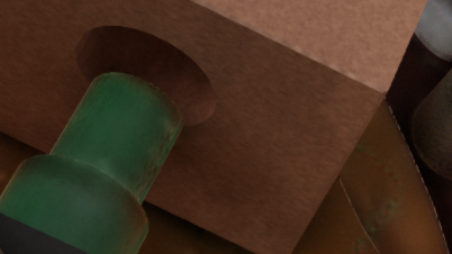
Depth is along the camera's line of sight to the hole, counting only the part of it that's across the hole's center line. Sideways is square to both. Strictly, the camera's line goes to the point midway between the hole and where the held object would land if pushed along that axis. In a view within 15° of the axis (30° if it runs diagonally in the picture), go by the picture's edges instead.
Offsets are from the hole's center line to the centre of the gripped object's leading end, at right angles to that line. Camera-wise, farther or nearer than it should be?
Farther

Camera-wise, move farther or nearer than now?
Nearer

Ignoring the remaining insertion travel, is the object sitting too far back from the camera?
Yes.
